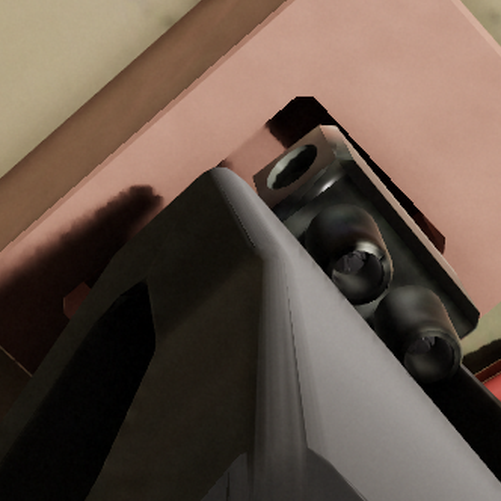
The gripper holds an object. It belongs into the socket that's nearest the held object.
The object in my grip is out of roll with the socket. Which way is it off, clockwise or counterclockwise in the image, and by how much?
Clockwise, by 4°.
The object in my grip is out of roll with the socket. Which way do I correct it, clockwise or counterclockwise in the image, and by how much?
Counterclockwise, by 4°.
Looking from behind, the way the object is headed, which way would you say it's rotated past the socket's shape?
Clockwise.
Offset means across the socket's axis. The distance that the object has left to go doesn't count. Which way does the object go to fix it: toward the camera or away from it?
Away from the camera, 1.8 mm.
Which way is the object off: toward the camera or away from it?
Toward the camera, 1.8 mm.
